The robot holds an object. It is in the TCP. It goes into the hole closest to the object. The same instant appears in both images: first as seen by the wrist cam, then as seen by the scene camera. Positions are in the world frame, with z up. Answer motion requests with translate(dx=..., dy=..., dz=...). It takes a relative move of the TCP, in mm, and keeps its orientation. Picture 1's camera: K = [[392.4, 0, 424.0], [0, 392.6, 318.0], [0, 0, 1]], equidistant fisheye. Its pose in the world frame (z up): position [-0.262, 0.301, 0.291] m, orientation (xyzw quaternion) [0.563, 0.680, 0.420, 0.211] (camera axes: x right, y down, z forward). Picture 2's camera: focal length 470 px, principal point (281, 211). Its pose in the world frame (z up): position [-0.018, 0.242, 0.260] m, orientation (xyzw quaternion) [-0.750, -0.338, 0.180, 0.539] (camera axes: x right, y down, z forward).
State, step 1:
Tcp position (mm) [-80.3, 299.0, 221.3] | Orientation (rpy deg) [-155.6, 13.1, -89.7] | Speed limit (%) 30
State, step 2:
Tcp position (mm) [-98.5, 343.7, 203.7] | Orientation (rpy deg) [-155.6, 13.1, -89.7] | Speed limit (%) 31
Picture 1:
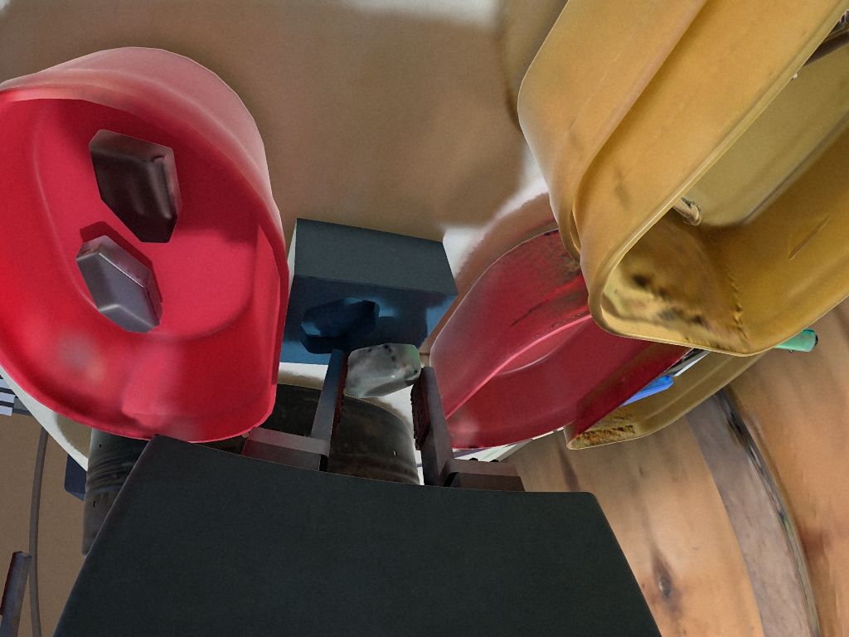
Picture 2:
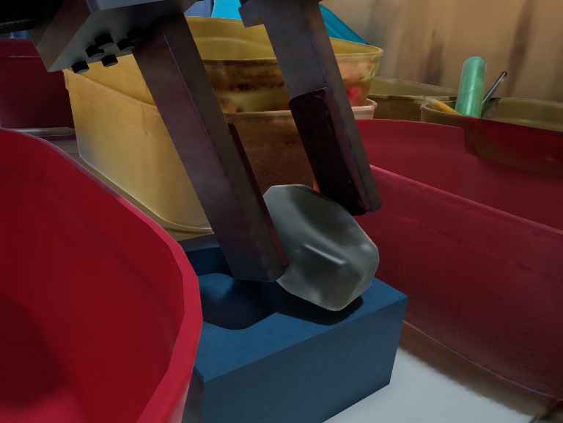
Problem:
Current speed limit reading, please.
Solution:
31%
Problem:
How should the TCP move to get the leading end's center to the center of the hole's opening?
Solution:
translate(dx=-14.1, dy=-20.9, dz=-6.1)
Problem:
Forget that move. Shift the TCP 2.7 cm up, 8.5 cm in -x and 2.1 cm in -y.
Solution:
translate(dx=-85.0, dy=-21.0, dz=27.0)
